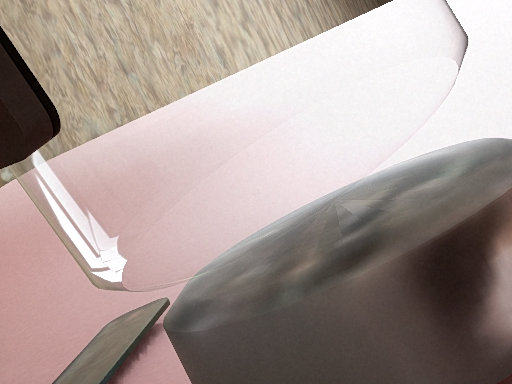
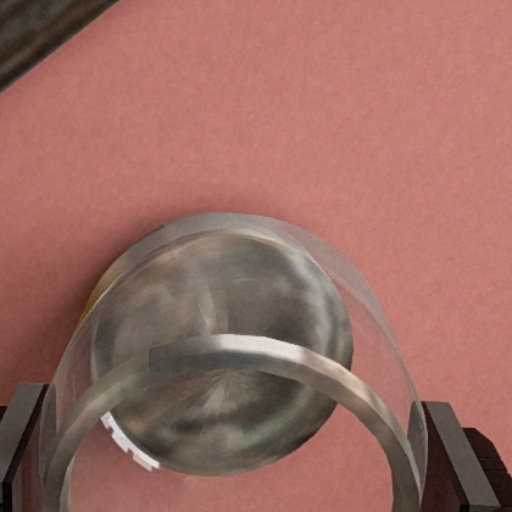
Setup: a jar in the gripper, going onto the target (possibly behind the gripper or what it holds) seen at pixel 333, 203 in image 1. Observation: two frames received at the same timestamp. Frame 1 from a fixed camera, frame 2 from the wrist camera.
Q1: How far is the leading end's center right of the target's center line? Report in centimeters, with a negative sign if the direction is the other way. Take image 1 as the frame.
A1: -0.48
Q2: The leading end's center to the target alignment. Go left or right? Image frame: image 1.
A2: Right
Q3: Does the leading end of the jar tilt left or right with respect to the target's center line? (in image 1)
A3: Right
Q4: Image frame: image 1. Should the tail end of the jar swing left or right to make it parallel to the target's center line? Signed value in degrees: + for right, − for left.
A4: 8
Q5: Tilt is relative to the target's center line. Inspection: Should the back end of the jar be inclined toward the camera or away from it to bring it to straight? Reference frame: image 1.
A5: The back end should be inclined 7° away from the camera.
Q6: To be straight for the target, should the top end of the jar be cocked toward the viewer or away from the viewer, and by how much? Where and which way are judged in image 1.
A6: Away from the viewer, 7°
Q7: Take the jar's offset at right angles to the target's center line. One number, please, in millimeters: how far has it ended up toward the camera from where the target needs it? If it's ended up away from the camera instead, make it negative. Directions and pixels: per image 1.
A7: -5.5 mm
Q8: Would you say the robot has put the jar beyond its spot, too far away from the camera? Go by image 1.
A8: Yes
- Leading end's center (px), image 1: [285, 169]
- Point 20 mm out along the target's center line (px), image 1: [281, 95]
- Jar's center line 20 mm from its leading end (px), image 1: [221, 73]
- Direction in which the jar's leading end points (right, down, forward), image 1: [0.55, 0.81, 0.23]
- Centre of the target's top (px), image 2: [227, 369]
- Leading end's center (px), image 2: [233, 357]
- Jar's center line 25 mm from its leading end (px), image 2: [232, 410]
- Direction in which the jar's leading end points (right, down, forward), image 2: [0.03, -0.29, 0.96]
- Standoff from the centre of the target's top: 0.80 cm
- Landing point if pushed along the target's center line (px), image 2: [227, 343]
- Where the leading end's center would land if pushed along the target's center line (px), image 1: [305, 210]
